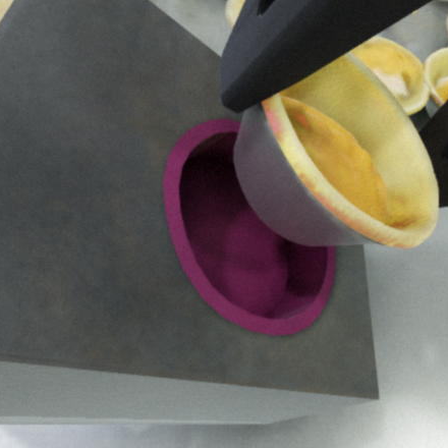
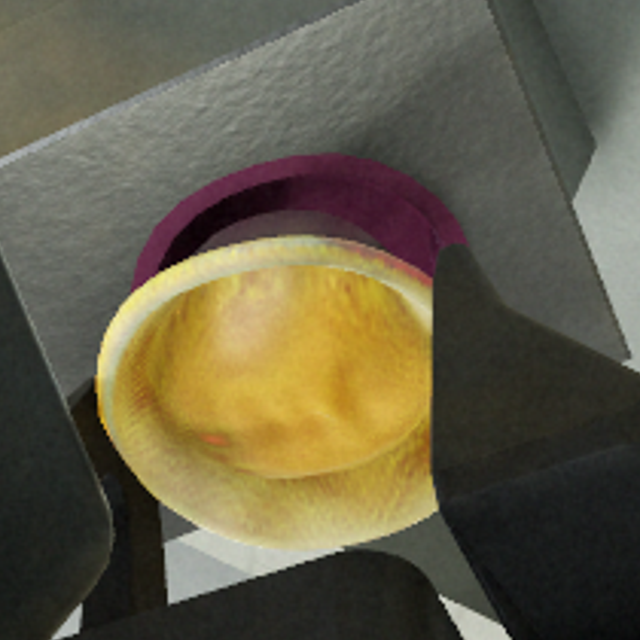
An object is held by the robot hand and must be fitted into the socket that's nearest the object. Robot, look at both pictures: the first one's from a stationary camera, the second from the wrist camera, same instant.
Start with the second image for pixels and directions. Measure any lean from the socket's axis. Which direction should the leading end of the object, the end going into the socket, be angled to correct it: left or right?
left

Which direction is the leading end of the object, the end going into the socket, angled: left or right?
right

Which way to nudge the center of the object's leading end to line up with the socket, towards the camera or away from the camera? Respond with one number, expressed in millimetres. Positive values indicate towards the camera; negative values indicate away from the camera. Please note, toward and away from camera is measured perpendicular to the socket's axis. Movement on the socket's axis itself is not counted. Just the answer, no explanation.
-6.4

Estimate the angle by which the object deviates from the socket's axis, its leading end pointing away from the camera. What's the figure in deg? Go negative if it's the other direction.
3

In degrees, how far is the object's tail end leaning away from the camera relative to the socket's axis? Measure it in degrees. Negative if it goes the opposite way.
-3
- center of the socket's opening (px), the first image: (265, 220)
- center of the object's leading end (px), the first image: (287, 186)
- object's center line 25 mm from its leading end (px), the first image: (368, 125)
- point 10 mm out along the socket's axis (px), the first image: (297, 204)
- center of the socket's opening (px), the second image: (301, 304)
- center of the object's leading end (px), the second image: (292, 300)
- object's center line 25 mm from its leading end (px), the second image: (294, 416)
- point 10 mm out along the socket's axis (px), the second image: (311, 347)
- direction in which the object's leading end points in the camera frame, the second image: [0.04, -0.57, 0.82]
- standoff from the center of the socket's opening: 6.8 mm
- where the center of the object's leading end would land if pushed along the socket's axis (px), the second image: (285, 271)
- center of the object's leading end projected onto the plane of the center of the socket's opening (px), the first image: (266, 197)
